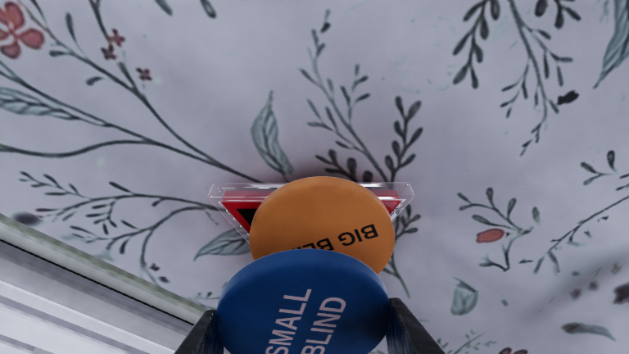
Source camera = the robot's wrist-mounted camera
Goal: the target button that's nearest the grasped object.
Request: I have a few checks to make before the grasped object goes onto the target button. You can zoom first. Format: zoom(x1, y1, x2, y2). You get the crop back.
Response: zoom(210, 44, 520, 354)
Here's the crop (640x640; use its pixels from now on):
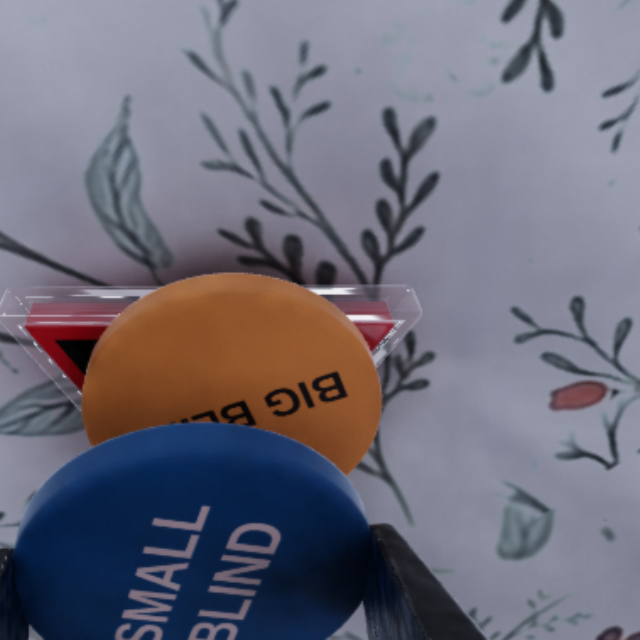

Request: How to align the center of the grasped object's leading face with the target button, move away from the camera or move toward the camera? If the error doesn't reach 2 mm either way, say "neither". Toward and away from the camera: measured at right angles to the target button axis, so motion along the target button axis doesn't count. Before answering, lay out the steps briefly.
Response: Leading end at [194, 548], target button at [231, 418]
Gap along the axis ≈ 21.4 mm
Pushed straight on, it lands at [197, 439]
Its miss has a component of 21.1 px away from the camera
Scale that way ≈ 4.52 px/mm
Offset = 21.1 / 4.52 = 4.7 mm
So: Toward

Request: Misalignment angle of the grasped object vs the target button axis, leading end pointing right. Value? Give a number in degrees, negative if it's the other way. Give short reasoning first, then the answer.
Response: Leading end at [194, 548]
10 mm back along its center line: [197, 613]
If it were straight, that would be at [192, 613]
The difference has a component of 4.7 px right
At about 7.7 px/mm, that's 4.7 / 7.7 = 0.6 mm
Its tail end leans asin(0.6 / 10) = 3° that way, so its leading end points left
So: -3
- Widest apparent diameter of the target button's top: 304 px
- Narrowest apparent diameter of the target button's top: 228 px
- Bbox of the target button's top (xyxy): [79, 291, 383, 519]
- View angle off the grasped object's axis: 52 degrees
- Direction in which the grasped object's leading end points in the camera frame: [-0.06, -0.53, 0.84]
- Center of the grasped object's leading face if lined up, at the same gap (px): [234, 525]
